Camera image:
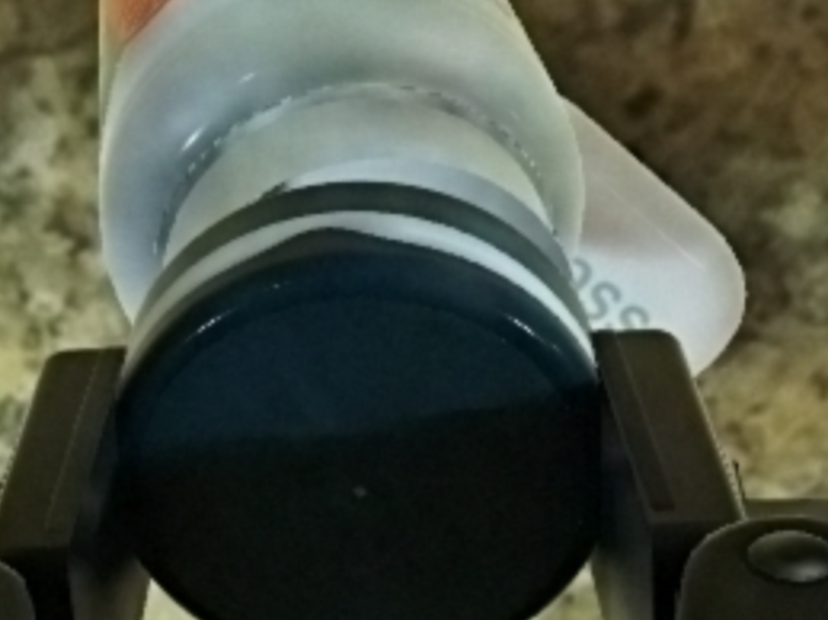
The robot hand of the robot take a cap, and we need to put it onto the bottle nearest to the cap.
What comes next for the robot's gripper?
Swing the cap's rear end 6 degrees right, pivoting on its leading end. Shift the cap 2.1 mm right and 3.2 mm away from the camera. Then guide it straight on.
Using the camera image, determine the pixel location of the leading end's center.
[359, 388]
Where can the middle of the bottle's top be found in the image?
[374, 345]
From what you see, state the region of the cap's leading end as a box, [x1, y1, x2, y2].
[125, 177, 598, 573]
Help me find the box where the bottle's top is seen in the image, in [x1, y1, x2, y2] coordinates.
[167, 160, 579, 510]
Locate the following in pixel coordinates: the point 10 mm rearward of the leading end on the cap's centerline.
[360, 457]
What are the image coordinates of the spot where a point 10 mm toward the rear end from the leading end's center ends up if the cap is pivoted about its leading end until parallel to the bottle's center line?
[374, 457]
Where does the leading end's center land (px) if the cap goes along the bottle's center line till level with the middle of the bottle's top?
[346, 321]
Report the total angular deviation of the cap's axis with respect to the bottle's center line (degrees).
7
